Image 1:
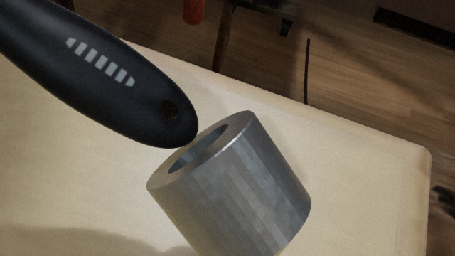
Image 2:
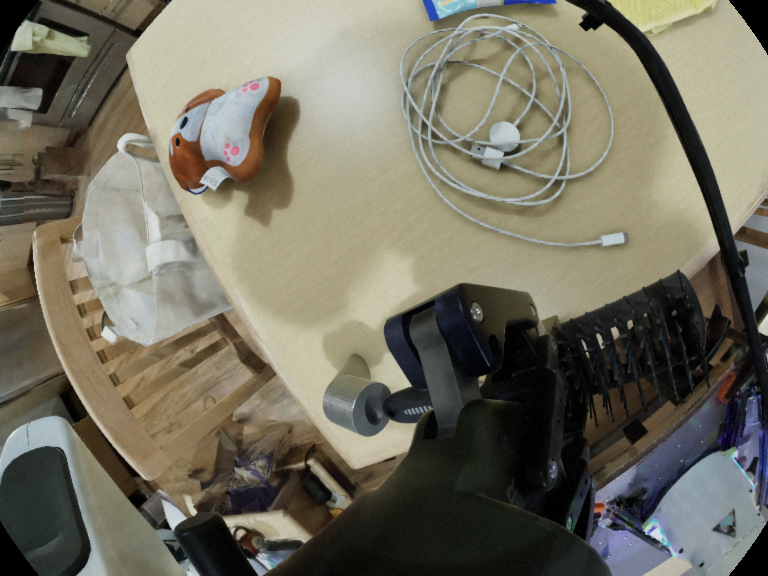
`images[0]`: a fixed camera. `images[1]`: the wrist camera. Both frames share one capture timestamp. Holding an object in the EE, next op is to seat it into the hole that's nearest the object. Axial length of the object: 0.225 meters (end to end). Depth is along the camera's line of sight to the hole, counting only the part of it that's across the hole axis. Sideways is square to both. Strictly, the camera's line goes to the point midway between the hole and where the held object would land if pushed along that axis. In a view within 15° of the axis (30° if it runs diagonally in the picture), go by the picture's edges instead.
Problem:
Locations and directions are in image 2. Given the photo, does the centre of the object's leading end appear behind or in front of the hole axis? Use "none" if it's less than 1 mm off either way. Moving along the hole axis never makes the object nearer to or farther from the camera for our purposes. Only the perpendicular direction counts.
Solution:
behind

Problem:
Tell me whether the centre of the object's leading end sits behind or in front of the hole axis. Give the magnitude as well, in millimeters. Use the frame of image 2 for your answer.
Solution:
behind, 9.3 mm
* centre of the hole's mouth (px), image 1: (198, 147)
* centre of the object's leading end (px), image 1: (195, 136)
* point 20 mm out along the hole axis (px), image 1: (164, 100)
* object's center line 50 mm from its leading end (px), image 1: (73, 58)
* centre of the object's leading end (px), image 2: (384, 411)
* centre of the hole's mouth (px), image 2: (374, 410)
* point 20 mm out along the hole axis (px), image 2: (393, 416)
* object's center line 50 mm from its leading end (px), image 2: (433, 401)
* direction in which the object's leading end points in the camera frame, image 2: [-0.69, 0.39, 0.60]
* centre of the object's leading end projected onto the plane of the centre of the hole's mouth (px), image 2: (382, 410)
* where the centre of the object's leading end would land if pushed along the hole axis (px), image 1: (198, 141)

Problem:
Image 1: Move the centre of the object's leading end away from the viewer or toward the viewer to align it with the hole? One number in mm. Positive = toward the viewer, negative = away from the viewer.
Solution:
9.3
